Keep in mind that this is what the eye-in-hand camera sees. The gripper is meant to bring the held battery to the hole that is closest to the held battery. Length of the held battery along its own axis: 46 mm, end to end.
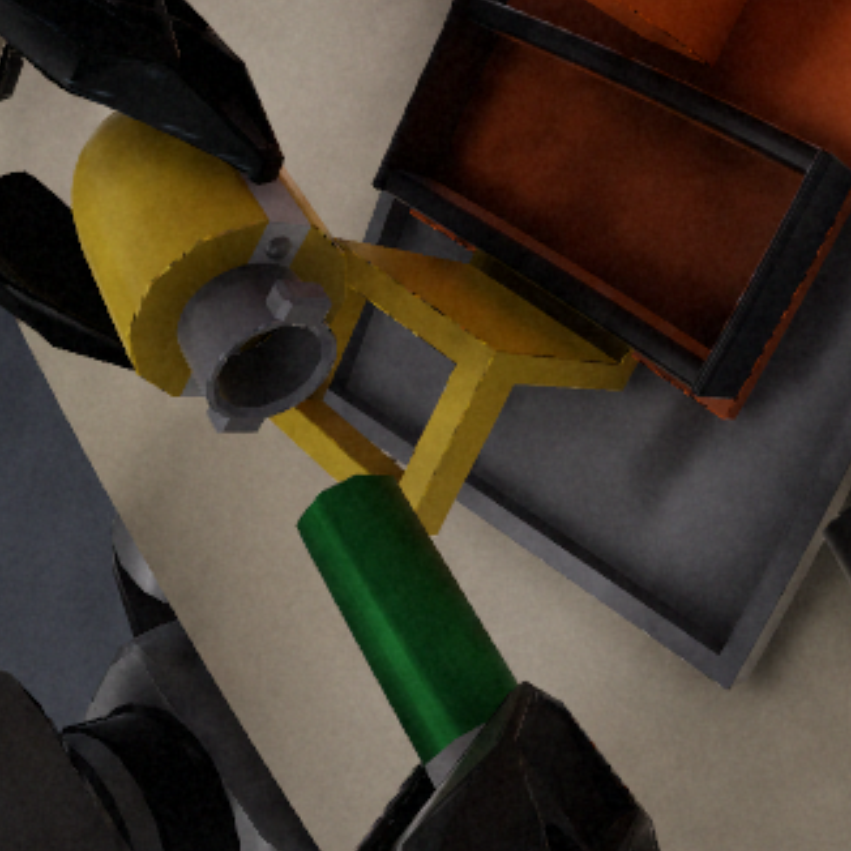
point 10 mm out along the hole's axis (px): [302, 424]
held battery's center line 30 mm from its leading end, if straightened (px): [456, 699]
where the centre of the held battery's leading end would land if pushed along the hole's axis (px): [277, 385]
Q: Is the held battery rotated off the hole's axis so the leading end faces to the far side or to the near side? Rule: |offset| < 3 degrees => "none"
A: none
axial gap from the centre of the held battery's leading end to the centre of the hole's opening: 22 mm
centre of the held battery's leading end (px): [345, 505]
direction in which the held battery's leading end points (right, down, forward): [-0.46, -0.76, 0.45]
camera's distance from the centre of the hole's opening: 14.2 cm
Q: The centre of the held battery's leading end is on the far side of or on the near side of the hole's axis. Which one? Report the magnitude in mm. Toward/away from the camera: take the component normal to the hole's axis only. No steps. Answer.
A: far side, 3 mm
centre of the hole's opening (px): [273, 372]
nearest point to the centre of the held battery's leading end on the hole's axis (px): [342, 494]
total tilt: 0 degrees
